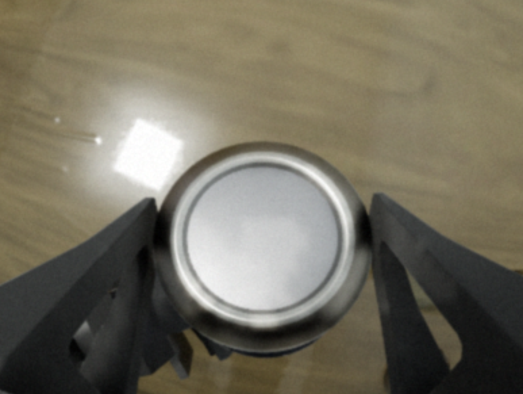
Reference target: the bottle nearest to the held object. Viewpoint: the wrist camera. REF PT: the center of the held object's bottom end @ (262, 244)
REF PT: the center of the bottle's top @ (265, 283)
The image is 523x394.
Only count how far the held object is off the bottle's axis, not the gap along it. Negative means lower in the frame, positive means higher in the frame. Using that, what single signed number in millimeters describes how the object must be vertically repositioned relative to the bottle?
-16.3 mm
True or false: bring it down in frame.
True
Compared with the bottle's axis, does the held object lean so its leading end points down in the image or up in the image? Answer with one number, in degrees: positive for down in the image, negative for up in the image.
+16.5
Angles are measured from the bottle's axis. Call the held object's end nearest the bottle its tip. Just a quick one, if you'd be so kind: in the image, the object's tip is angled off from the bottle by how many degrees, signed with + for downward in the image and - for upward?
+16.5°
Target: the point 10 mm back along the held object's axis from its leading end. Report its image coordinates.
(262, 237)
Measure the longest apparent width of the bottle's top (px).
164
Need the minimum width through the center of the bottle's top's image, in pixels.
153
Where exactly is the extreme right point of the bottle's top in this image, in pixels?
(347, 281)
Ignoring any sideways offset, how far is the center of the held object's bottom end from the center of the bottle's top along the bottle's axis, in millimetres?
Hard to tell when looking along the axis: roughly 23 to 38 mm. A side view would settle it.
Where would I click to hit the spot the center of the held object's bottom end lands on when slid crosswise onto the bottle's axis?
(264, 297)
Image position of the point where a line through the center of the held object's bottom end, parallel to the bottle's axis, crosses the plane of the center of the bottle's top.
(263, 240)
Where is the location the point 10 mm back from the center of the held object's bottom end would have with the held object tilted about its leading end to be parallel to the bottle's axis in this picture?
(262, 247)
